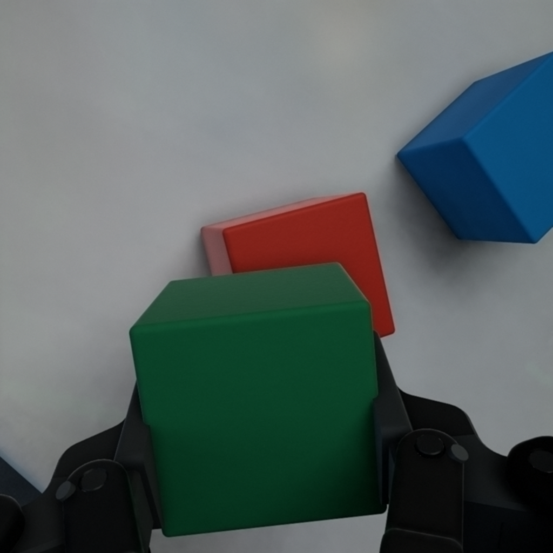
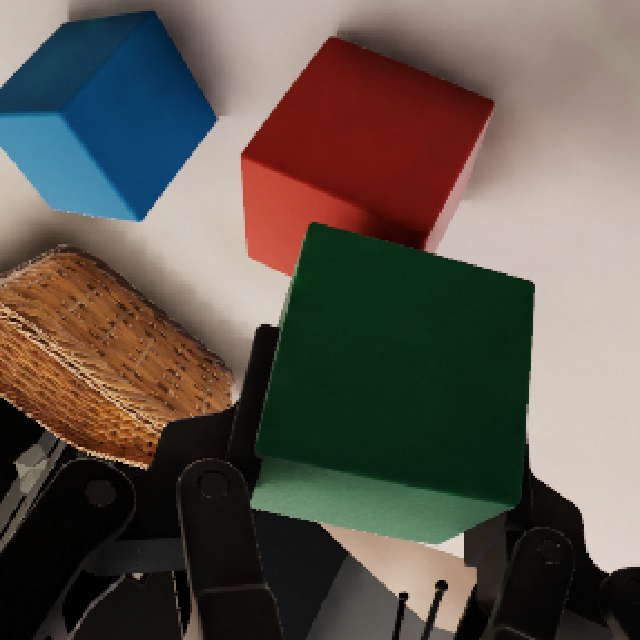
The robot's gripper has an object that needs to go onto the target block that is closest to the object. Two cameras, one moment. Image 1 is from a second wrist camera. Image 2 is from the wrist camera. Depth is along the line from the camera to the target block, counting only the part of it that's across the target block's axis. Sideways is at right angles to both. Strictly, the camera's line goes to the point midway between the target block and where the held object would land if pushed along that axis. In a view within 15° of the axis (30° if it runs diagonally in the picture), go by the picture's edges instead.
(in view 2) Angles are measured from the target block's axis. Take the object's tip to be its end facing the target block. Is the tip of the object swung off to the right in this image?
No.
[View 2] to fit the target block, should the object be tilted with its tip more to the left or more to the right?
right
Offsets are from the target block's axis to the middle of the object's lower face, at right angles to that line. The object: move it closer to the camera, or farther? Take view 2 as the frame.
Farther
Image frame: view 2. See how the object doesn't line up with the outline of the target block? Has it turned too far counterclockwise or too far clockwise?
clockwise
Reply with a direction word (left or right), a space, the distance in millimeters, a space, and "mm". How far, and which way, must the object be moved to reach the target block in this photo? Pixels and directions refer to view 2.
left 21.8 mm
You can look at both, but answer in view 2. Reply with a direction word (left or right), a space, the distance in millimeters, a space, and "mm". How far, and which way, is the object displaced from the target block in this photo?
right 21.8 mm
